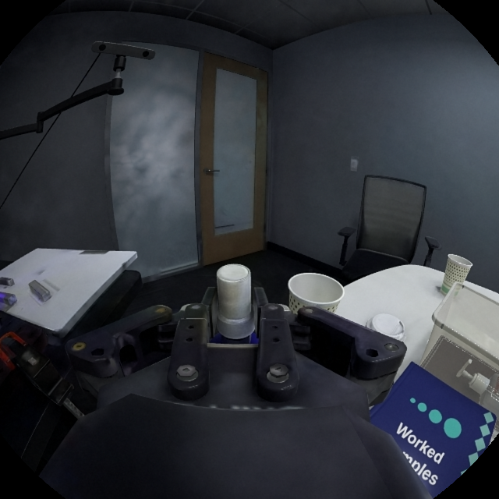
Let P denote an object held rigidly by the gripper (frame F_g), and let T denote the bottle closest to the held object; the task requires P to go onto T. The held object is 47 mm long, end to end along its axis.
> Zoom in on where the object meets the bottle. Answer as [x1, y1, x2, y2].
[170, 250, 300, 380]
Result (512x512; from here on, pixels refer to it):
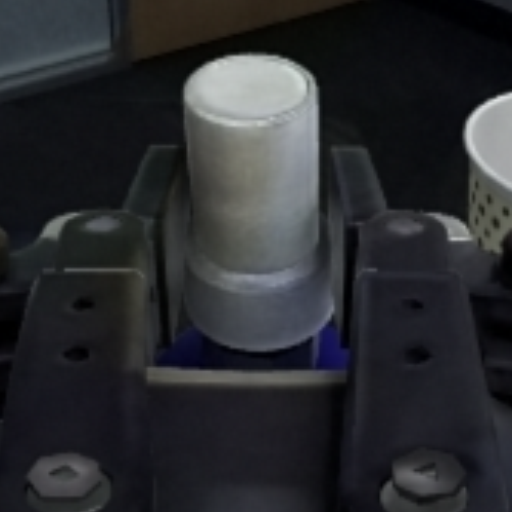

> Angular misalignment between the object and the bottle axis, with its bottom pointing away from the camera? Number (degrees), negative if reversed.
5

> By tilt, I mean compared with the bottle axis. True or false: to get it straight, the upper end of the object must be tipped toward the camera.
False

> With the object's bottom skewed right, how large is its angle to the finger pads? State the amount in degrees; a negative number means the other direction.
1

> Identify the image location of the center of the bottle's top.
(260, 318)

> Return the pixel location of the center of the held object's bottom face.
(260, 295)

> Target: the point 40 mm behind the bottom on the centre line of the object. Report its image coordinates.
(252, 122)

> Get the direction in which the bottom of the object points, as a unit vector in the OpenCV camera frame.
[0.00, 0.90, 0.43]

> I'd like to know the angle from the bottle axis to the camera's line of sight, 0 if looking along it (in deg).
48°

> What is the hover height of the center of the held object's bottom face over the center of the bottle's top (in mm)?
6 mm

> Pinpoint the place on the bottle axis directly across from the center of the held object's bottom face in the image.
(260, 296)

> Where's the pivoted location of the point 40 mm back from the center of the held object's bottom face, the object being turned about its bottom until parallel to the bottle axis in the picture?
(258, 110)

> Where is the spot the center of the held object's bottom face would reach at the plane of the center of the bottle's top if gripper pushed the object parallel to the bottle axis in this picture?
(260, 317)
